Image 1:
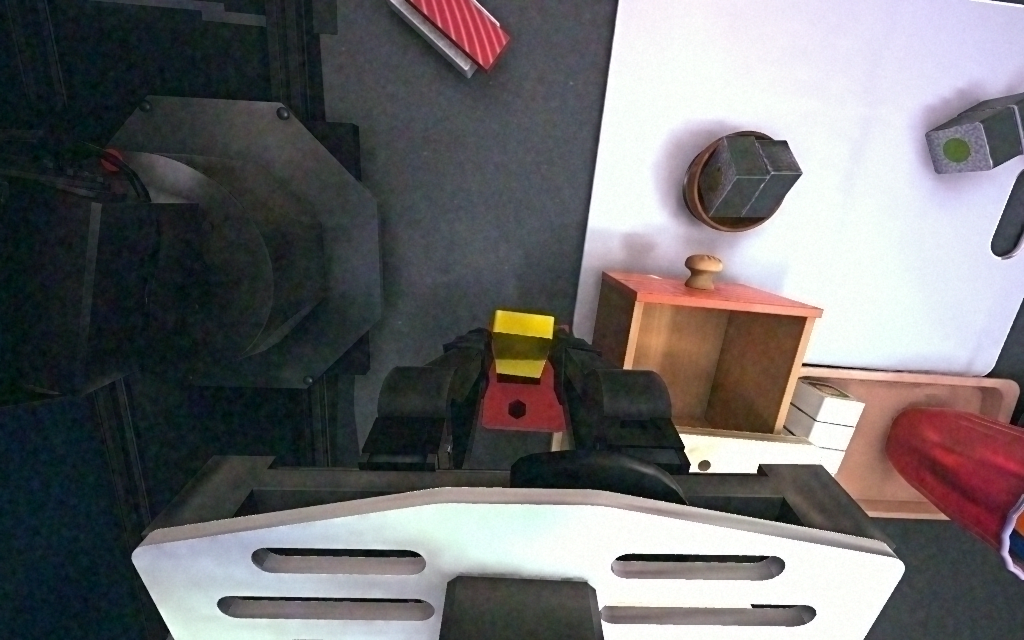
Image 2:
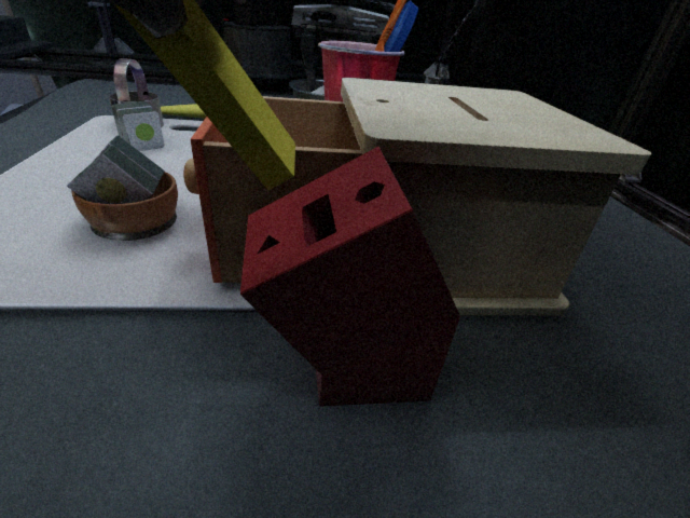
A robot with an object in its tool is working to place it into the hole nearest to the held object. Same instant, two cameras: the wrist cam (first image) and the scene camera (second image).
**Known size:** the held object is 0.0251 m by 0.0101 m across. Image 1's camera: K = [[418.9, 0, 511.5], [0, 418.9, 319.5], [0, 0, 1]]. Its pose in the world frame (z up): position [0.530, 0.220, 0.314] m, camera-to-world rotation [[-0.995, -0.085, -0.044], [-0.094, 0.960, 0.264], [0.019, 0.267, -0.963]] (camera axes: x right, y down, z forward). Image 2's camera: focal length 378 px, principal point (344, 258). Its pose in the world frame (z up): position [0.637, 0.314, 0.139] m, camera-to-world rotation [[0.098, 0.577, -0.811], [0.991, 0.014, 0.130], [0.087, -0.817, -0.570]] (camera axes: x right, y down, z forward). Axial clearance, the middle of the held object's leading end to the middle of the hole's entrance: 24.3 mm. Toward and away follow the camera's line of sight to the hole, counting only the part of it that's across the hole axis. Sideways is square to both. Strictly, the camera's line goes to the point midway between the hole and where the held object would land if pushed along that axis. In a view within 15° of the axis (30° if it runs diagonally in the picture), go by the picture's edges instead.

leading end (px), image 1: (518, 367)
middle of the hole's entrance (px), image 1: (518, 373)
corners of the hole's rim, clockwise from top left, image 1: (497, 362), (541, 365), (540, 384), (496, 382)
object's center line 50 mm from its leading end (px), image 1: (521, 341)
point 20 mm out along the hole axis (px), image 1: (519, 368)
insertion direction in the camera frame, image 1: [0.00, 0.28, 0.96]
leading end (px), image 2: (283, 166)
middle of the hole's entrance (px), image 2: (317, 218)
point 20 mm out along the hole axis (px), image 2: (289, 177)
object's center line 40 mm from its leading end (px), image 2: (197, 54)
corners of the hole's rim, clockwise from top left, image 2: (301, 207), (328, 193), (336, 232), (305, 247)
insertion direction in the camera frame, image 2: [0.44, 0.66, 0.61]
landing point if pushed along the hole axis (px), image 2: (318, 218)
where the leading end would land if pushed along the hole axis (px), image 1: (518, 374)
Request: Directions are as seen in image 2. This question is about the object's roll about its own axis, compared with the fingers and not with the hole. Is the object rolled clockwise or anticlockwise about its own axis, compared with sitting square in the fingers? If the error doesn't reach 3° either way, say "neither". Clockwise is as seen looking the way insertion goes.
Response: clockwise
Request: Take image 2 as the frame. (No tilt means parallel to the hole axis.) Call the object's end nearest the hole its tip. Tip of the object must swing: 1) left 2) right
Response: 1
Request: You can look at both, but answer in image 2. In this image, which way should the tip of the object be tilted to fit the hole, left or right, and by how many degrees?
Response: Left, 3 degrees
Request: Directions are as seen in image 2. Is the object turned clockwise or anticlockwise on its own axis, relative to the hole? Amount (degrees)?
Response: clockwise, 4°
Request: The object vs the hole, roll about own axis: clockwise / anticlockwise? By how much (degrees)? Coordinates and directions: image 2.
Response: clockwise, 4°
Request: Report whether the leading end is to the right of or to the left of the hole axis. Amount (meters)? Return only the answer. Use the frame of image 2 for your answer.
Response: right, 0.0002 m
